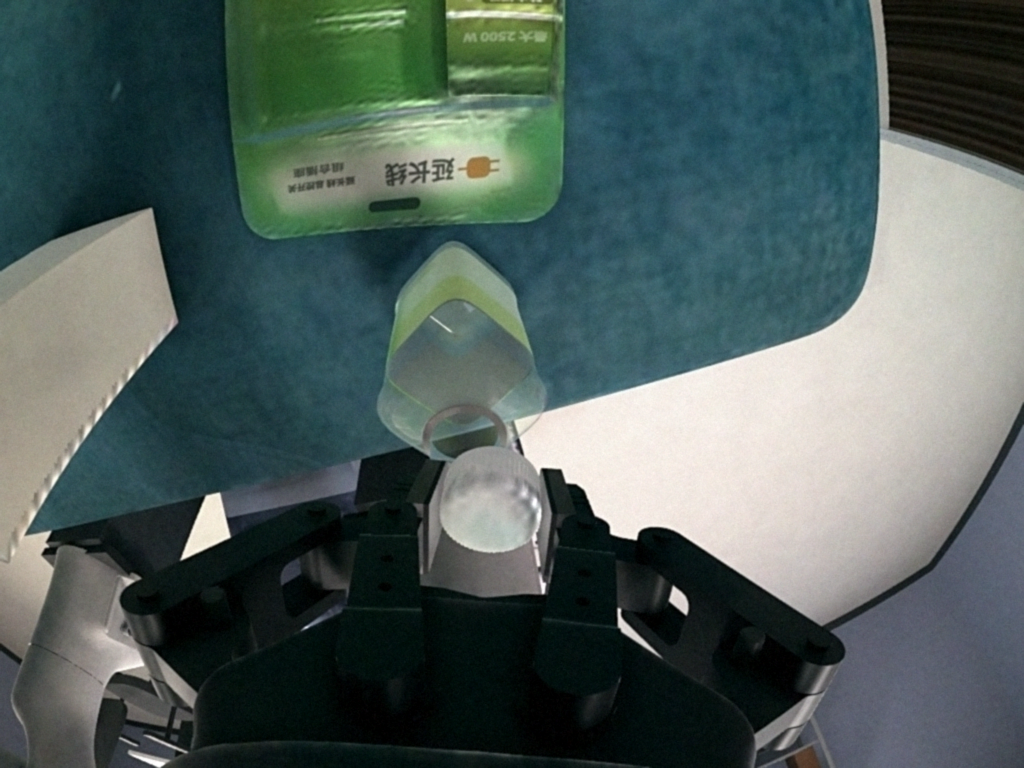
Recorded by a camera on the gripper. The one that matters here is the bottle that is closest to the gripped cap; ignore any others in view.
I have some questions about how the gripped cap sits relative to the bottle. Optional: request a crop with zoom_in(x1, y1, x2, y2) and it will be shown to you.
zoom_in(380, 330, 620, 570)
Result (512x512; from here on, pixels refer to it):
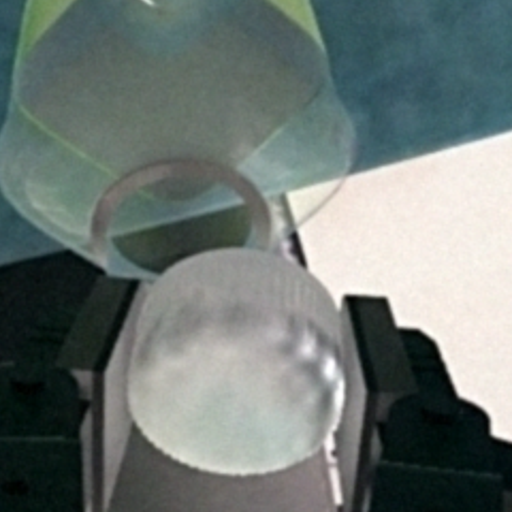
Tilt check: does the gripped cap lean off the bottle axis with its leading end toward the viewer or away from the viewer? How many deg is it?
8° away
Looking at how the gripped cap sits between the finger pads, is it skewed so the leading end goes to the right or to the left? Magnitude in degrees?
0°
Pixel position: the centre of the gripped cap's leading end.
[240, 329]
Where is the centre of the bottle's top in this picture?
[181, 235]
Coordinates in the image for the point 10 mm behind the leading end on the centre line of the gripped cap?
[236, 371]
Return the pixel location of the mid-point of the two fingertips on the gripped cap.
[237, 359]
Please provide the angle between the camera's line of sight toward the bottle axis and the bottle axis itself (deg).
41
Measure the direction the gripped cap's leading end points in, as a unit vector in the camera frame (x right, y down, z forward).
[0.02, -0.45, 0.89]
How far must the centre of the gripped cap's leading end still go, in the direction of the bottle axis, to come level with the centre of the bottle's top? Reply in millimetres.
23.5 mm
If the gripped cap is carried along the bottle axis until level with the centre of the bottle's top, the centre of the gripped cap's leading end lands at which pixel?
[227, 233]
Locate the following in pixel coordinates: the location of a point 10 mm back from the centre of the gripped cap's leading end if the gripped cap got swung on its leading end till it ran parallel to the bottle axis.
[246, 377]
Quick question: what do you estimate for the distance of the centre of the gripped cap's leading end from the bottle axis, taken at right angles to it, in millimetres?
8.1
